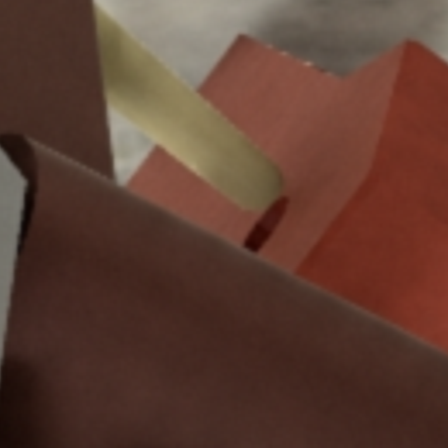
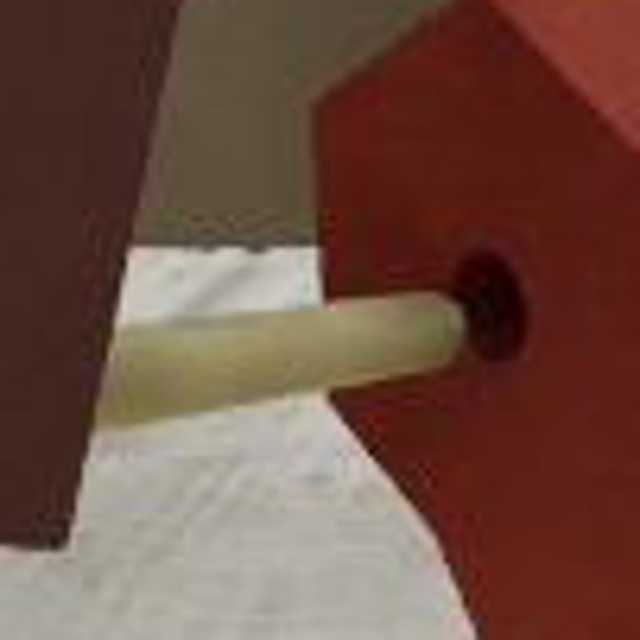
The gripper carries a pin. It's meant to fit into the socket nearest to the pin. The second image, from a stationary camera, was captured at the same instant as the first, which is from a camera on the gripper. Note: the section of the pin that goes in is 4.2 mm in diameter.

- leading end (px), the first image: (271, 196)
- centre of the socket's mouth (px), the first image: (262, 230)
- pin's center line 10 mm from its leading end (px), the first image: (149, 94)
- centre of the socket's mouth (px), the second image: (488, 306)
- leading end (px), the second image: (452, 327)
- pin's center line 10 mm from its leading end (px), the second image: (257, 356)
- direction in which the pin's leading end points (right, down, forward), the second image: [0.92, -0.11, 0.39]
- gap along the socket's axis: 0.8 mm
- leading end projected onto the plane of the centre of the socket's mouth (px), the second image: (466, 323)
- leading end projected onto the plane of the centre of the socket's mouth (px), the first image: (281, 203)

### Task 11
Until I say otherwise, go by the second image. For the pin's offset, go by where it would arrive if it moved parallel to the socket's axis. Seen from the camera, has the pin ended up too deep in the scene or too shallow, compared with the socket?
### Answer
Too deep

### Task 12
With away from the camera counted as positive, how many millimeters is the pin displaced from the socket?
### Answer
1.9 mm

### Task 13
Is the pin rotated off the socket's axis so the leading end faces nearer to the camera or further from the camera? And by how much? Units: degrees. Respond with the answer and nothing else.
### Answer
5 degrees nearer

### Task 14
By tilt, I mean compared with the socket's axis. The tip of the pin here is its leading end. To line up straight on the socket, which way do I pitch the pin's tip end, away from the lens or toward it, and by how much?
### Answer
Away from the lens, 5°

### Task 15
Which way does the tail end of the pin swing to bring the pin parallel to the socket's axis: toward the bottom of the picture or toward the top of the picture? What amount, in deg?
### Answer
5 degrees down

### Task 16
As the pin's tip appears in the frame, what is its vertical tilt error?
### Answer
Tip tilted down

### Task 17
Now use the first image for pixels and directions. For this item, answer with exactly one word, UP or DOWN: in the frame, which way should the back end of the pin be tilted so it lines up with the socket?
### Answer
DOWN

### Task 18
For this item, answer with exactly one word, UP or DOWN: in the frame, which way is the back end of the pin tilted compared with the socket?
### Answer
UP

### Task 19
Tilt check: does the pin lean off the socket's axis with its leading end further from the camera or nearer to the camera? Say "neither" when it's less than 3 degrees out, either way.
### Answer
further

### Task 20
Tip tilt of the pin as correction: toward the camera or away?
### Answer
As correction, the tip should be tilted 6° toward the camera.
